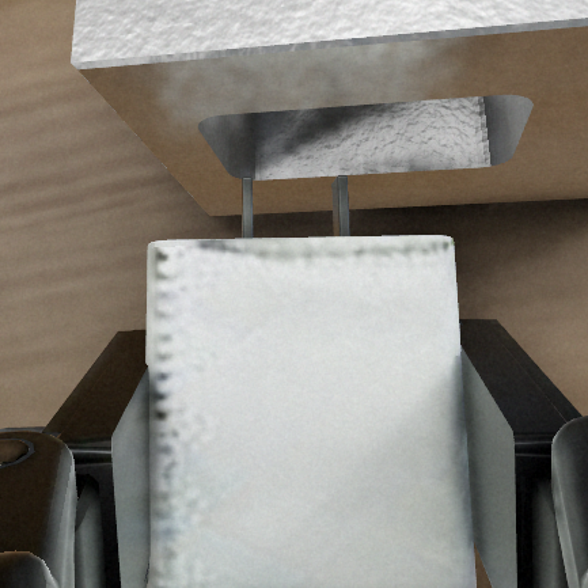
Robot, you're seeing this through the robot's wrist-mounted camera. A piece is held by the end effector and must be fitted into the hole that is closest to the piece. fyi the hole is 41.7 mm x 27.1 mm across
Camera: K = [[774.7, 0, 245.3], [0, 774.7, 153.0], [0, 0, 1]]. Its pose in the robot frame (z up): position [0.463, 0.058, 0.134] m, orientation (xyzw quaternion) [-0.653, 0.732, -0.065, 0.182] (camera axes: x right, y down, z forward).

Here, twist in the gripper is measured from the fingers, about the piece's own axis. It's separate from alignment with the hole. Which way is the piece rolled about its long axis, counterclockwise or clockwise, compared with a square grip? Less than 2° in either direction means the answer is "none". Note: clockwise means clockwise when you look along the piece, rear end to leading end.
Clockwise
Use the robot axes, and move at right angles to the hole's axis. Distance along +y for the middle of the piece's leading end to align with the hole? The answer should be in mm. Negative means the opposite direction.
-9.6
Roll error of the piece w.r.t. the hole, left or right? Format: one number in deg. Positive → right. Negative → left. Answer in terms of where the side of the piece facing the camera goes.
12
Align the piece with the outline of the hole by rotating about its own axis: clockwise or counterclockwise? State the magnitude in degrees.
Counterclockwise, 12°
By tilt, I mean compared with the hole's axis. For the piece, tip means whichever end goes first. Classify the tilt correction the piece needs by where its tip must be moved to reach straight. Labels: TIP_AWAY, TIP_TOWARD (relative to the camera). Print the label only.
TIP_AWAY
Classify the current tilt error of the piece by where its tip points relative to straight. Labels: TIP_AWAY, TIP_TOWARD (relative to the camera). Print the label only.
TIP_TOWARD
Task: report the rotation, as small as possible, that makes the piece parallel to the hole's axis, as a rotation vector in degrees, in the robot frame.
[1, 8, 0]
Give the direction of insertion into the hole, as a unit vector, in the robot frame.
[1.00, -0.08, 0.00]
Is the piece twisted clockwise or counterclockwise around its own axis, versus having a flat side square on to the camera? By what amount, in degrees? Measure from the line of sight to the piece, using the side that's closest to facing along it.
Clockwise, 5°
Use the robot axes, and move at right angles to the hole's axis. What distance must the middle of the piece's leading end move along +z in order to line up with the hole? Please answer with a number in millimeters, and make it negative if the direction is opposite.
-0.8
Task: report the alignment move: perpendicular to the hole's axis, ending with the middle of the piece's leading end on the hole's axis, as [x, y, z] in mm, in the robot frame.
[-0.8, -9.6, -0.8]
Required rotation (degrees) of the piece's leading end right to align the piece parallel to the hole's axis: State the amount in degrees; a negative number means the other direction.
0
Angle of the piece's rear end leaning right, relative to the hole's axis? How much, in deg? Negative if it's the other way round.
0
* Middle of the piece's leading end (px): [293, 179]
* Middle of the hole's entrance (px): [362, 143]
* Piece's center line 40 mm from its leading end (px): [302, 494]
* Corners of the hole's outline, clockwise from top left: [189, 117], [538, 92], [509, 166], [234, 181]
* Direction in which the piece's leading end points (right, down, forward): [-0.02, -0.98, 0.21]
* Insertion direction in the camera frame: [0.00, -0.94, 0.34]
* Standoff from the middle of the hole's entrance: 4.9 mm
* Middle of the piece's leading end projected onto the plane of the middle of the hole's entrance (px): [292, 145]
